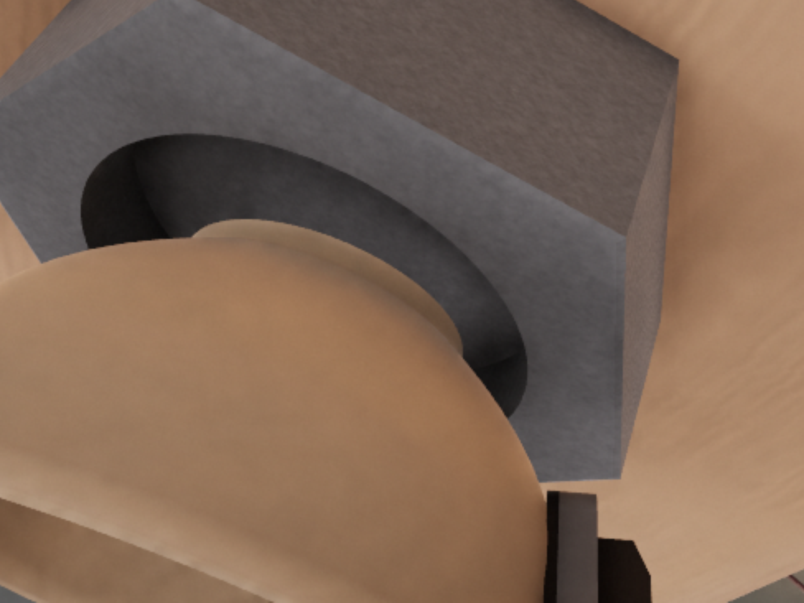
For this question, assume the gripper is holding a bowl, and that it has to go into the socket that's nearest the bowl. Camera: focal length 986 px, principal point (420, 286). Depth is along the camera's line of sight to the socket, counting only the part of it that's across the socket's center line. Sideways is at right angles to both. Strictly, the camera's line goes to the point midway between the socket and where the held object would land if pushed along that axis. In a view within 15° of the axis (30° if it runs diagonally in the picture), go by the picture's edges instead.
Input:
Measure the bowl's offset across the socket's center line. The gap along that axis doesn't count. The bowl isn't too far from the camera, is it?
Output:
No, it isn't.
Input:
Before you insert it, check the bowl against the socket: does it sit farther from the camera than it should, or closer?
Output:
Closer
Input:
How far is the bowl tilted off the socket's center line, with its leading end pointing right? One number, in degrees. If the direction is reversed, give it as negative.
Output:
-3
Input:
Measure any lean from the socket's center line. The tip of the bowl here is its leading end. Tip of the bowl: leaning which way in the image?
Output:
Left
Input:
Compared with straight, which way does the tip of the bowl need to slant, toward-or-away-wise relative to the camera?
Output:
Away from the camera
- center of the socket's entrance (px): (297, 314)
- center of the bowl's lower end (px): (322, 311)
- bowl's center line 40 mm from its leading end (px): (220, 540)
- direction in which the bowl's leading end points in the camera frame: [0.32, -0.82, 0.48]
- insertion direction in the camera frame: [0.33, -0.75, 0.57]
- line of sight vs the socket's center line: 60 degrees
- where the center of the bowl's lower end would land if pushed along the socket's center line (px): (328, 299)
